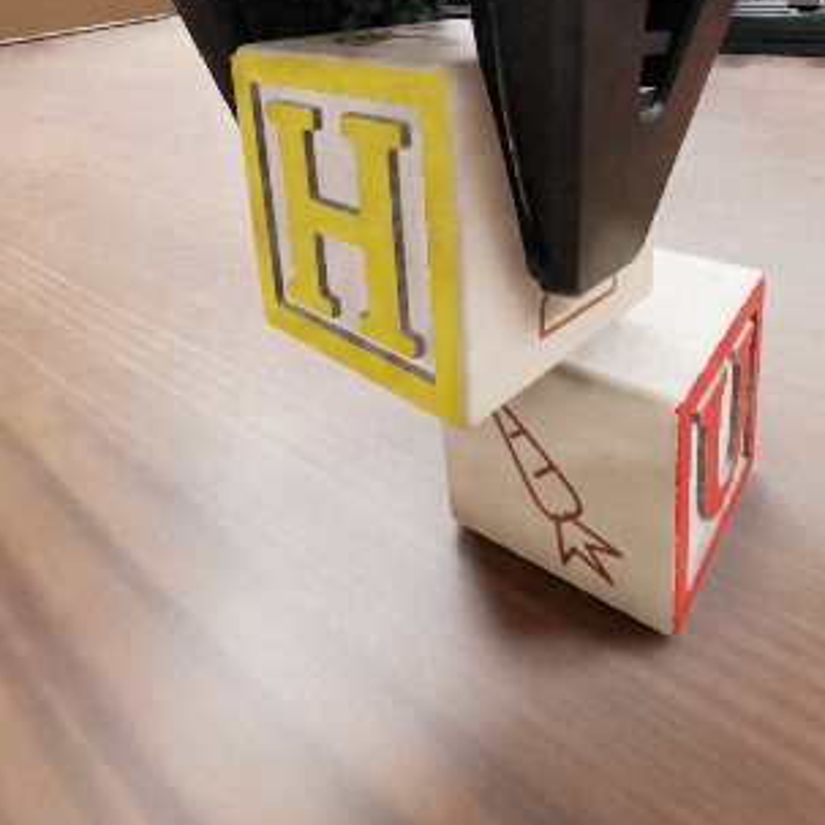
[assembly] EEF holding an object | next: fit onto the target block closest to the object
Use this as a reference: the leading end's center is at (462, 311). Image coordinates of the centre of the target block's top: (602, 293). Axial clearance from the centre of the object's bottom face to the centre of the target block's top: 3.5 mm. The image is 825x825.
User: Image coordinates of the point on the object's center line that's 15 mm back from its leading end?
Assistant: (455, 178)
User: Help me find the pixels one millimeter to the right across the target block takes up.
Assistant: 8.5
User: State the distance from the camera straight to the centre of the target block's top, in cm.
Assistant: 8.5 cm
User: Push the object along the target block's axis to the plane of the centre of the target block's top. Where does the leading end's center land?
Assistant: (464, 339)
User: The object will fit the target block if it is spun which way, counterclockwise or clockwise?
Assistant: counterclockwise
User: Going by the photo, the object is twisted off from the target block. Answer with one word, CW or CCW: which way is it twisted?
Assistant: CW
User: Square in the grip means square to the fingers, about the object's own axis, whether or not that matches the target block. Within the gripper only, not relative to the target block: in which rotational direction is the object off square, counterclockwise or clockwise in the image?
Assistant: Clockwise
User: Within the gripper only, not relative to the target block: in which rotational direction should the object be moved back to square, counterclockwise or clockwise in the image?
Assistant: Counterclockwise
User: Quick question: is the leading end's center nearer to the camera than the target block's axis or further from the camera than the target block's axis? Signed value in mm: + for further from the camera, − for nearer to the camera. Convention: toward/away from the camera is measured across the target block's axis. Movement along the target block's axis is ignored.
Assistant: -8.5
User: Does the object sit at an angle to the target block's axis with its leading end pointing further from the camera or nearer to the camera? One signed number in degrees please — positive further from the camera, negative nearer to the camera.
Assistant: -3
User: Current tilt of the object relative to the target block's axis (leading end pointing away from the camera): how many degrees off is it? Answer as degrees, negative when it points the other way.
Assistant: -3
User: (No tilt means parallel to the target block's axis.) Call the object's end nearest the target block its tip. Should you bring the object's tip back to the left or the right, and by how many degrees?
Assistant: The right, 2°
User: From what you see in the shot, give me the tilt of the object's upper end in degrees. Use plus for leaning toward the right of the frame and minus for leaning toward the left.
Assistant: 2°
